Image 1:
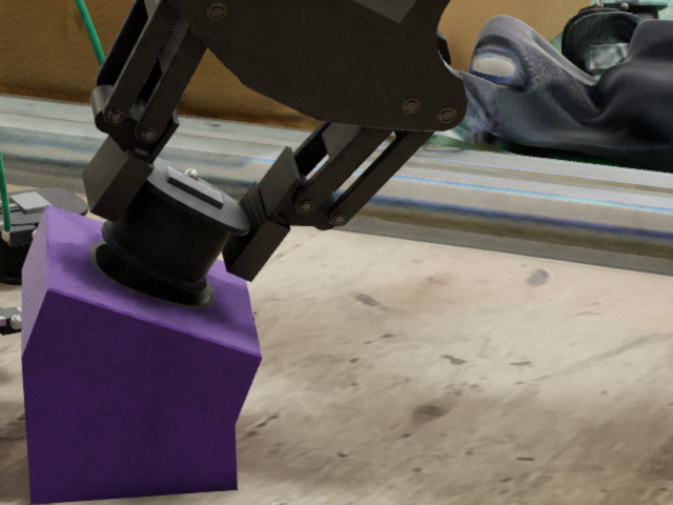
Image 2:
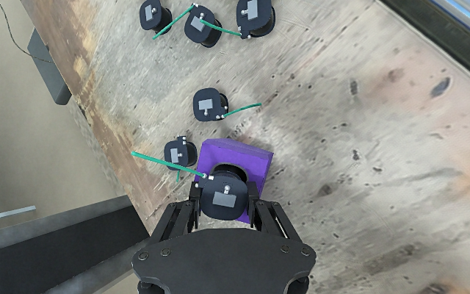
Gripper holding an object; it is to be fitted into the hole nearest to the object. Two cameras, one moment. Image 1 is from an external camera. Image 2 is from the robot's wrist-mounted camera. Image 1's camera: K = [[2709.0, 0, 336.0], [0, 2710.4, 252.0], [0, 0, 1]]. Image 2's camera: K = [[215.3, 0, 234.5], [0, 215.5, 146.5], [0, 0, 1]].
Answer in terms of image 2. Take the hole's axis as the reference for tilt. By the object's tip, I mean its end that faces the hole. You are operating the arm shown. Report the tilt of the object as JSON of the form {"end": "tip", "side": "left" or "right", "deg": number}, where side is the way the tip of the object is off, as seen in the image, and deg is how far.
{"end": "tip", "side": "left", "deg": 9}
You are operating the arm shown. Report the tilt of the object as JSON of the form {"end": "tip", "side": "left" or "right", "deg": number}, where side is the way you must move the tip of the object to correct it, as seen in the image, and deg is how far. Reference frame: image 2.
{"end": "tip", "side": "right", "deg": 9}
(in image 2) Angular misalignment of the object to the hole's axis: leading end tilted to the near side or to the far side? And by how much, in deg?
far side, 4°
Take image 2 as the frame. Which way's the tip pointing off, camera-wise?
Away from the camera.
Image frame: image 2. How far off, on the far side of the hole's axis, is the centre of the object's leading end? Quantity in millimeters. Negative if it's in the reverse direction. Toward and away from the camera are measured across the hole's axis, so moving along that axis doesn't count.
4.2
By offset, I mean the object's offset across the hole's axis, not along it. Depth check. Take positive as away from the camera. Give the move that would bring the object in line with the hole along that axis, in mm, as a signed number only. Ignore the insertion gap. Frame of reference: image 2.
-4.2
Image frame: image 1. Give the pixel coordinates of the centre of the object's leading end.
[152, 259]
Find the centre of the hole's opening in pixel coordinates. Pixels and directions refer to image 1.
[152, 274]
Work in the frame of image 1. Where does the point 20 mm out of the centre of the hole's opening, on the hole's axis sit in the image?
[178, 207]
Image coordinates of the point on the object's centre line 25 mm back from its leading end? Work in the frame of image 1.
[198, 179]
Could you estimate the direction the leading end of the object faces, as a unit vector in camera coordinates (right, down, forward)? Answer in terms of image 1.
[-0.50, 0.84, 0.22]
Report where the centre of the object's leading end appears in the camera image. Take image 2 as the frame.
[223, 188]
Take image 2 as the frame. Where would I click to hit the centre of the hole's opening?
[228, 182]
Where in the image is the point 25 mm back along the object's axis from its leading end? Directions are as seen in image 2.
[224, 200]
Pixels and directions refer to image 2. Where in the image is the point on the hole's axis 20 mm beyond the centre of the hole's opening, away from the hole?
[224, 191]
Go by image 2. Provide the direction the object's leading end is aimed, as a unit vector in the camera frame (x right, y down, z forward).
[-0.08, -0.19, 0.98]
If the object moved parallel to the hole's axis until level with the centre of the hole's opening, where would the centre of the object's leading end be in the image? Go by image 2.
[224, 185]
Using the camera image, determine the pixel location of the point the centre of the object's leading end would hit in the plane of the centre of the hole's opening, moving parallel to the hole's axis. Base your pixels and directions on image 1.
[145, 277]
